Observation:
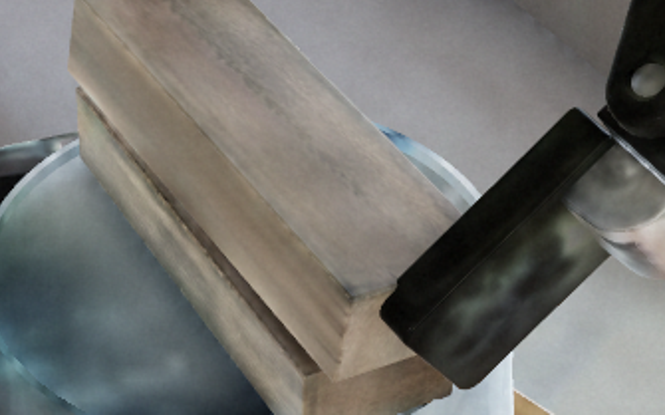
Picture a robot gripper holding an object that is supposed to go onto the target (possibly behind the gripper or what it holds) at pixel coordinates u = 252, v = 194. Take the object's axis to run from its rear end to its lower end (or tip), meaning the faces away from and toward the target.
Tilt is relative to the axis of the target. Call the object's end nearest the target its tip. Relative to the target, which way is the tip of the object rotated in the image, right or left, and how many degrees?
Left, 8 degrees
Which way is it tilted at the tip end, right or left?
left
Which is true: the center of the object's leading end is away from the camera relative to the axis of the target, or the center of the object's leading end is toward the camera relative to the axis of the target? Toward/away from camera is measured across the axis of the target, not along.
toward
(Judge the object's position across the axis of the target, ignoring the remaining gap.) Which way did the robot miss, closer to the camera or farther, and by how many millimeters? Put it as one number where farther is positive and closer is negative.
-7 mm
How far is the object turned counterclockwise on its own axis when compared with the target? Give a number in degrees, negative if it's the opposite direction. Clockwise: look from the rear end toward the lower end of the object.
4
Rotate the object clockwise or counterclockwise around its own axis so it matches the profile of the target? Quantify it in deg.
clockwise, 4 degrees
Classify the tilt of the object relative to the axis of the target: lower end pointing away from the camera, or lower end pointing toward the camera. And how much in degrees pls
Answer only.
toward, 1 degree
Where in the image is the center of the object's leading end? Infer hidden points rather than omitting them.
[261, 194]
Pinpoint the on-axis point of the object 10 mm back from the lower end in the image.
[270, 140]
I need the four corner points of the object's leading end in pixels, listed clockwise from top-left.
[65, 70], [201, 38], [482, 335], [332, 385]
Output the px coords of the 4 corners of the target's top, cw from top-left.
[70, 85], [212, 41], [462, 320], [302, 380]
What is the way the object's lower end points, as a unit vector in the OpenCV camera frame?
[-0.12, 0.80, 0.58]
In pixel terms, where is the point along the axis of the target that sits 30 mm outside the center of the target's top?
[251, 28]
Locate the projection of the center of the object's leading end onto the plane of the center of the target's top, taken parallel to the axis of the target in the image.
[261, 225]
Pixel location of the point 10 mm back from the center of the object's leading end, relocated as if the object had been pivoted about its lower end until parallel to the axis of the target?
[260, 140]
